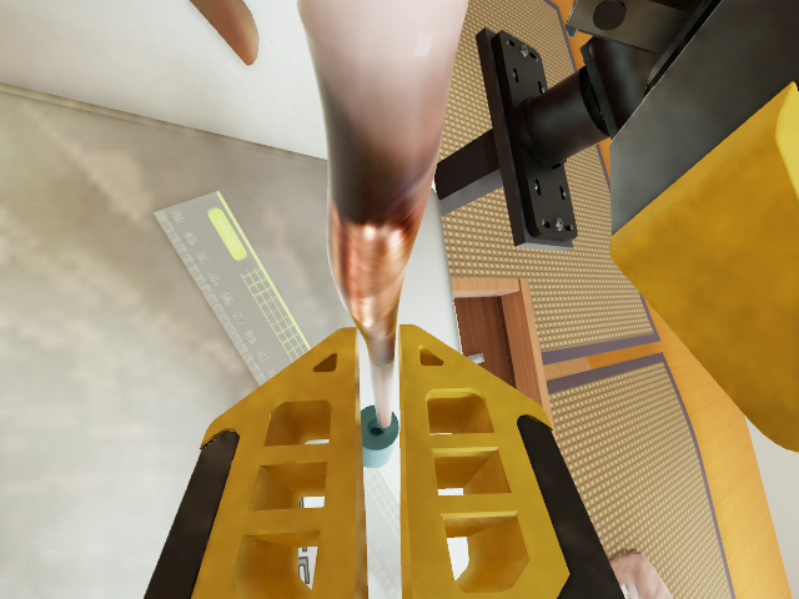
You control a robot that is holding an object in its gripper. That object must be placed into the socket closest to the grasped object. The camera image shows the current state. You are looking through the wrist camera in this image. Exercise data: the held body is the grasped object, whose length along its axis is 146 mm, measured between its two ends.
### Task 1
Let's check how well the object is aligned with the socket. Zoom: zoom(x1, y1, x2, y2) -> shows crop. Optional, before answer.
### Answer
zoom(300, 380, 430, 510)
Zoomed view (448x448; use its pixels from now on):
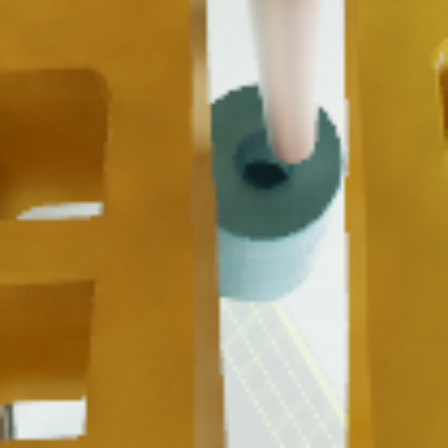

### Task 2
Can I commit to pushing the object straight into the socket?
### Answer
Not yet. Shift the object 0.003 m left and 0.001 m down in the image. Then guide it straight in.

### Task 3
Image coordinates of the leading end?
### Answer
[291, 145]

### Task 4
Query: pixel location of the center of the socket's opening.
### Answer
[265, 159]

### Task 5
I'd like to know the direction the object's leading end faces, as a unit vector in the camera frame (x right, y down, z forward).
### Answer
[-0.06, 0.50, 0.87]

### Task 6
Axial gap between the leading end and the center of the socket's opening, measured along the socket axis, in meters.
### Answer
Hard to tell when looking along the axis: about 0.000 to 0.010 m. A side view would help.

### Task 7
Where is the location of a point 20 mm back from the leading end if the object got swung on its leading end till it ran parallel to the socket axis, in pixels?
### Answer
[299, 90]

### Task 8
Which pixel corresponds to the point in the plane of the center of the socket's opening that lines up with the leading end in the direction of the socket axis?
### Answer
[290, 147]

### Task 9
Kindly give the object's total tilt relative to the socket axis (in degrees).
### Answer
1
